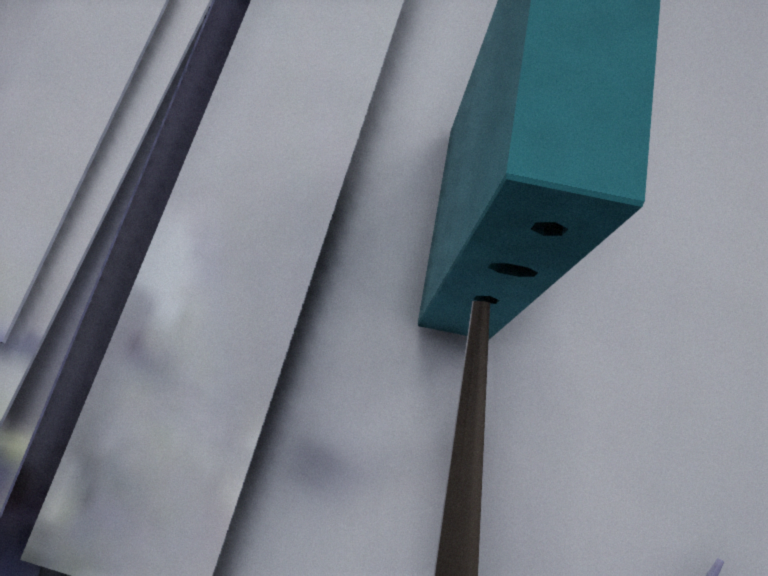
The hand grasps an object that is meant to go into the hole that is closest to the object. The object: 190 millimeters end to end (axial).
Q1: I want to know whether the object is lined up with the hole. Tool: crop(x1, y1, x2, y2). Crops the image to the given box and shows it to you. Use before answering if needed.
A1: crop(390, 190, 720, 520)
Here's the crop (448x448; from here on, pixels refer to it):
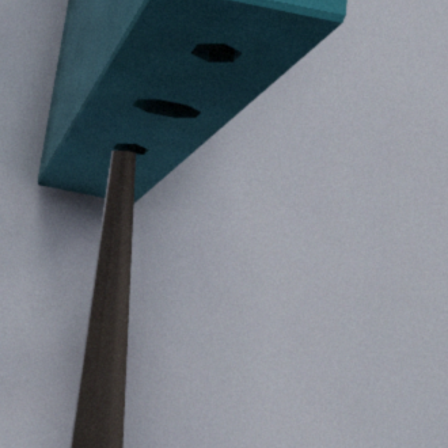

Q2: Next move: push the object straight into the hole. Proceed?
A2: No. Swing the object's rear end 3° to the left and 12° nearer to the camera, pivoting on its leading end. Shift the object 4 mm to the right and 4 mm further from the camera. Then slide it straight in.

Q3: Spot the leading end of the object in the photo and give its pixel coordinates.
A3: [123, 151]

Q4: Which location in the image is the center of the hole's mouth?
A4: [166, 108]

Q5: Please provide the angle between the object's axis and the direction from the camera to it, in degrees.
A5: 86

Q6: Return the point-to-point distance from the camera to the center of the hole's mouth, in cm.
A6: 10.0 cm

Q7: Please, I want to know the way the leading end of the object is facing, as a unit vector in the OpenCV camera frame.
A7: [0.10, -0.99, 0.08]

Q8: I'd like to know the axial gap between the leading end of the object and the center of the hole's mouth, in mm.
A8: 6

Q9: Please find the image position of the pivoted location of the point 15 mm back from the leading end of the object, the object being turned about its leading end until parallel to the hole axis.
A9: [102, 301]

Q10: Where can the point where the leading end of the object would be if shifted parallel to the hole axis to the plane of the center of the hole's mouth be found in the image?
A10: [132, 91]
